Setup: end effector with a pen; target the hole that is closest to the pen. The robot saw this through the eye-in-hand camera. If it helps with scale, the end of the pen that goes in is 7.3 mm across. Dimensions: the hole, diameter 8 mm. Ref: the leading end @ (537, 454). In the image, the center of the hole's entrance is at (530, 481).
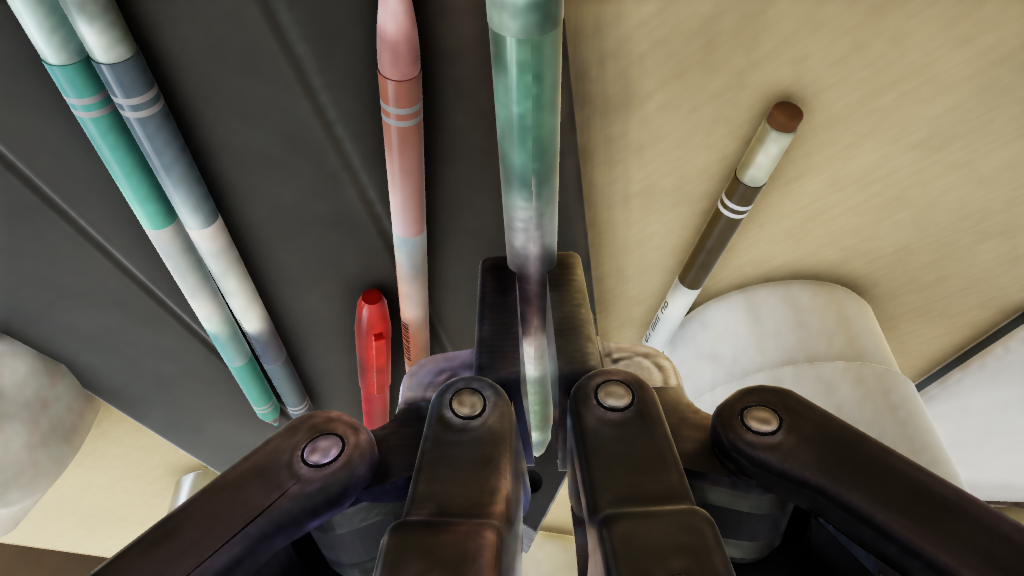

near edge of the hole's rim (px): (527, 492)
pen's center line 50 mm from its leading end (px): (535, 382)
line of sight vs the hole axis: 20°
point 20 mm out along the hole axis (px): (537, 459)
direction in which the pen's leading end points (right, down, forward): [0.04, 0.59, 0.81]
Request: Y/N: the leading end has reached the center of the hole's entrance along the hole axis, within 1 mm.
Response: no
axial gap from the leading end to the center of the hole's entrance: 17 mm
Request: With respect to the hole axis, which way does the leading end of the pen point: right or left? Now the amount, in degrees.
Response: right, 7°
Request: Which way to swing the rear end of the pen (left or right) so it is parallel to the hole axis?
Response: right
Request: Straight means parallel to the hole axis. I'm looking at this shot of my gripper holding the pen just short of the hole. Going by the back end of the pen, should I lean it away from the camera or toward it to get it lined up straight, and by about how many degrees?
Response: Away from the camera, 3°
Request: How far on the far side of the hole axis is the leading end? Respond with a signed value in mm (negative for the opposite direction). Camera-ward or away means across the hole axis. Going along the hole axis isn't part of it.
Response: 3
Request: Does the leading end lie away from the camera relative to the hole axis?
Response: yes
